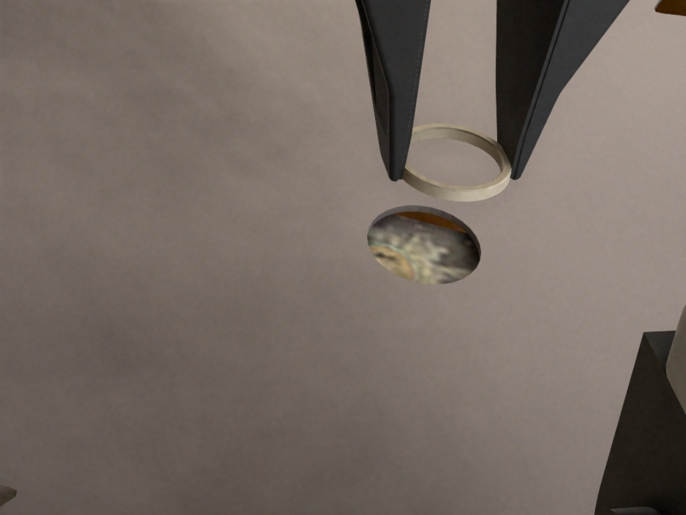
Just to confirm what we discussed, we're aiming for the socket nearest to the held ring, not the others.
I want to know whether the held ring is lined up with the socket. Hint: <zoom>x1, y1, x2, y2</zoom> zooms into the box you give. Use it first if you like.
<zoom>350, 100, 610, 360</zoom>
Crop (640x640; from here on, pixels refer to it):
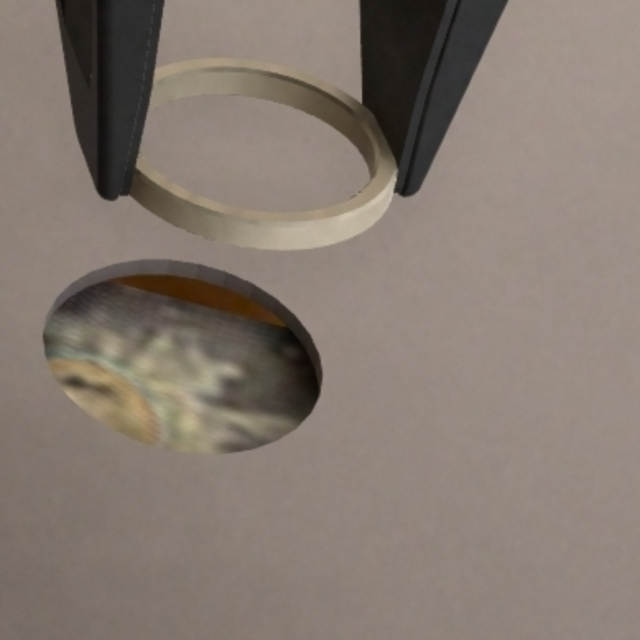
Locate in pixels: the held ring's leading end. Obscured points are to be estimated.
x=248, y=165
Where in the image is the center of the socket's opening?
x=183, y=355
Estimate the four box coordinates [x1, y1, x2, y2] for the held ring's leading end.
[104, 83, 392, 250]
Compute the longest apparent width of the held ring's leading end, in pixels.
293
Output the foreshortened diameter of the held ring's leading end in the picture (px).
161
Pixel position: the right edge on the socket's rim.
x=322, y=390
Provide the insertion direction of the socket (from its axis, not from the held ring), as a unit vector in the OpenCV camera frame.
[-0.16, 0.73, 0.67]
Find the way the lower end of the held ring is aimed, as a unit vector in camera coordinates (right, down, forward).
[-0.14, 0.80, 0.59]
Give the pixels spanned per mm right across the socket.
9.3
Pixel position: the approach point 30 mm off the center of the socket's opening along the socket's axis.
x=236, y=144
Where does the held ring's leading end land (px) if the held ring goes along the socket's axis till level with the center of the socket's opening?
x=195, y=372
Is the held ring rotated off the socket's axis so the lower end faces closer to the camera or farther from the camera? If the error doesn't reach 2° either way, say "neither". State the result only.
closer
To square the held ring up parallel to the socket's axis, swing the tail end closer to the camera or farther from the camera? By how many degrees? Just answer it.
6° closer
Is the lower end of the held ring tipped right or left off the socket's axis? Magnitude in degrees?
2° right
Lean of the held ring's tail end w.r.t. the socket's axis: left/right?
left
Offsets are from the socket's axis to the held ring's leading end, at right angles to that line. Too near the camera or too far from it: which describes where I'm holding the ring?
Too near the camera.
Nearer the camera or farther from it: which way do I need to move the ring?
Farther from it.
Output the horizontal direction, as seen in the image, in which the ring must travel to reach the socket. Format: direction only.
left
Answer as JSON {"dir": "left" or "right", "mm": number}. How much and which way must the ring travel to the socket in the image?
{"dir": "left", "mm": 1.8}
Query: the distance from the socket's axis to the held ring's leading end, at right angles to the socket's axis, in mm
2.8
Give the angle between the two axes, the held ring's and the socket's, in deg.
6
